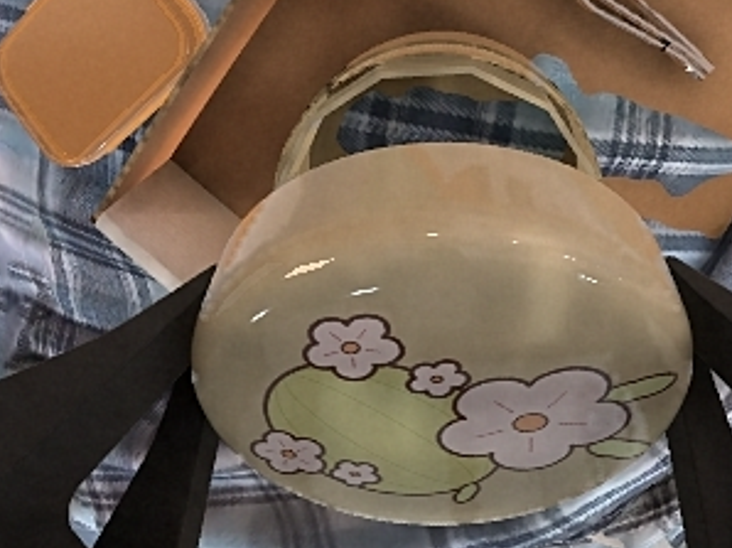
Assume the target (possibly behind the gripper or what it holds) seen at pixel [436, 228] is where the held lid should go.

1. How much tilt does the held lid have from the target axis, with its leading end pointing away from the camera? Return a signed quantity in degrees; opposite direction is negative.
-15
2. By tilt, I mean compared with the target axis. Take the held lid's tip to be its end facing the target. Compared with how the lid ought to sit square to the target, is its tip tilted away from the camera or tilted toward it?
Toward it
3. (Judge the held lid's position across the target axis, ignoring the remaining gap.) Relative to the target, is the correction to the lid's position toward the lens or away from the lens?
Toward the lens
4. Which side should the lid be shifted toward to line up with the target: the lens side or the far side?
the lens side
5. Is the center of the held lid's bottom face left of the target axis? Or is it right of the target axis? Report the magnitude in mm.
2.0 mm right
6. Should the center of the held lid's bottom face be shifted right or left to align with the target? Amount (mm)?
2.0 mm left
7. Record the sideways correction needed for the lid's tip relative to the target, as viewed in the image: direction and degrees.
Right, 2°
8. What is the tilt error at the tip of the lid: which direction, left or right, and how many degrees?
Left, 2°
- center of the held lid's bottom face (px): (441, 334)
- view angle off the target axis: 24°
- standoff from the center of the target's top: 32.2 mm
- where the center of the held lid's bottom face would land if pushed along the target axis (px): (445, 251)
